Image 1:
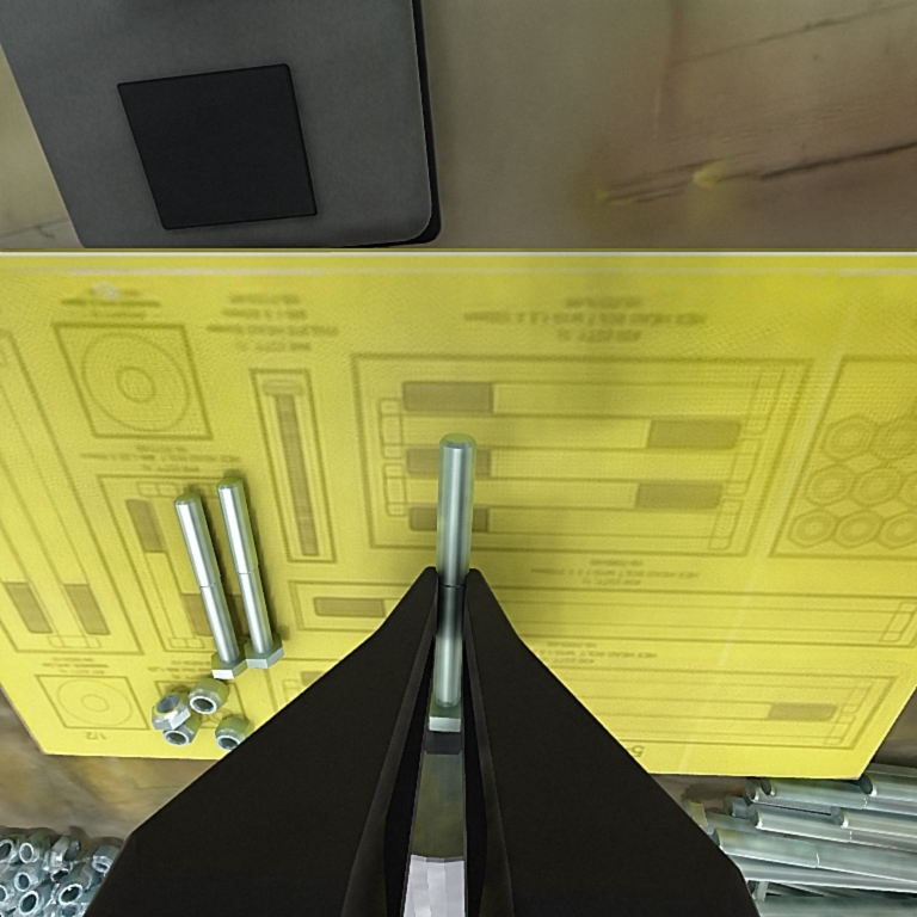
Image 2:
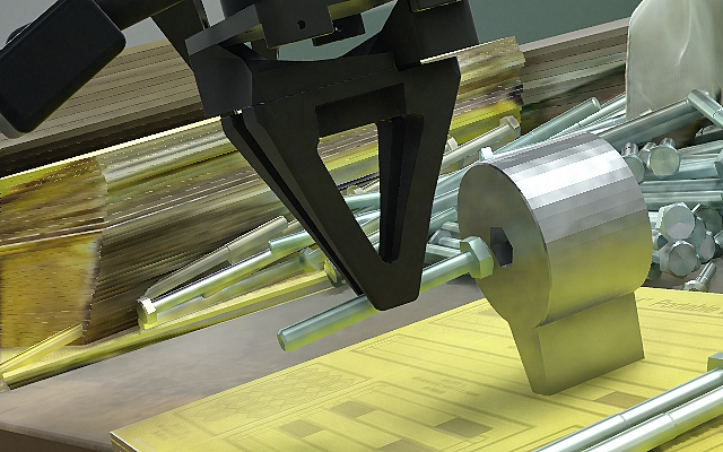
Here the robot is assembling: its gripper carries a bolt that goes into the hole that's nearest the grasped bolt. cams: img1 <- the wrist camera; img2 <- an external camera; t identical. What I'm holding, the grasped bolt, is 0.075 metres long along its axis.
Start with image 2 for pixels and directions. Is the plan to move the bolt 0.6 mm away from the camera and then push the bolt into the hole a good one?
Not yet. That move goes the wrong way. Swing the bolt's back end 4° up in the image and 4° toward the camera, pivoting on its leading end. Move the bolt 0.6 mm toward the camera. Then guide it straight in.
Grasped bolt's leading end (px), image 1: (446, 710)
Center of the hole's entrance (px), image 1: (444, 728)
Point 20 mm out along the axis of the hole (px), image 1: (442, 676)
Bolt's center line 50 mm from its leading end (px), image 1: (453, 545)
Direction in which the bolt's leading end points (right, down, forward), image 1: [-0.04, 0.93, 0.37]
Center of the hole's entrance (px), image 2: (501, 247)
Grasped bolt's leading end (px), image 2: (483, 253)
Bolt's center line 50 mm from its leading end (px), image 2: (351, 311)
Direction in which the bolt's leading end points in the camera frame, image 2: [0.88, -0.37, 0.30]
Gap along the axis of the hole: 6.6 mm
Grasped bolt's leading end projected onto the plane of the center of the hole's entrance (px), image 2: (500, 248)
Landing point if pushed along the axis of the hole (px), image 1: (446, 727)
